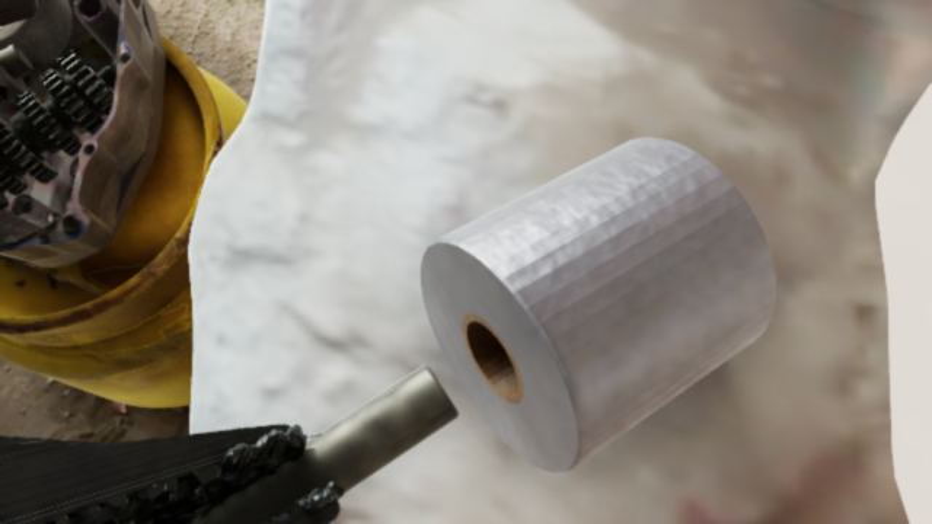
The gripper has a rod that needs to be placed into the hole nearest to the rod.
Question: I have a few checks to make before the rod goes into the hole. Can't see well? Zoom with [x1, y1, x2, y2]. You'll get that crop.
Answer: [270, 214, 580, 524]
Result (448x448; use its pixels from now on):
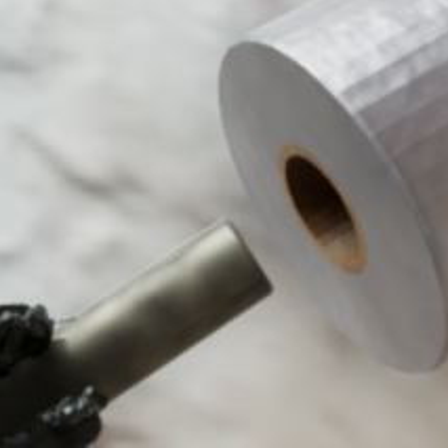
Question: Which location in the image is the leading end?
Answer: (251, 252)
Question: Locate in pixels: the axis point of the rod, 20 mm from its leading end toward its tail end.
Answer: (111, 346)
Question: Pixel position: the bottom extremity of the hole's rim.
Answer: (353, 263)
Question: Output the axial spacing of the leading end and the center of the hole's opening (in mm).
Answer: 10.8 mm
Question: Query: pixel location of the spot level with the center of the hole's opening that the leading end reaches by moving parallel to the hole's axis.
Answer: (322, 210)
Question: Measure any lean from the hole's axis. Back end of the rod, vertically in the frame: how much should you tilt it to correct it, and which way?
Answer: 2°, up
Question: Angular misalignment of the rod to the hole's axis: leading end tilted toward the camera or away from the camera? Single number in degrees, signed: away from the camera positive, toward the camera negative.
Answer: -17
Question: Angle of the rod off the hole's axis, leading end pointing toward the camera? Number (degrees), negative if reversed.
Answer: 17
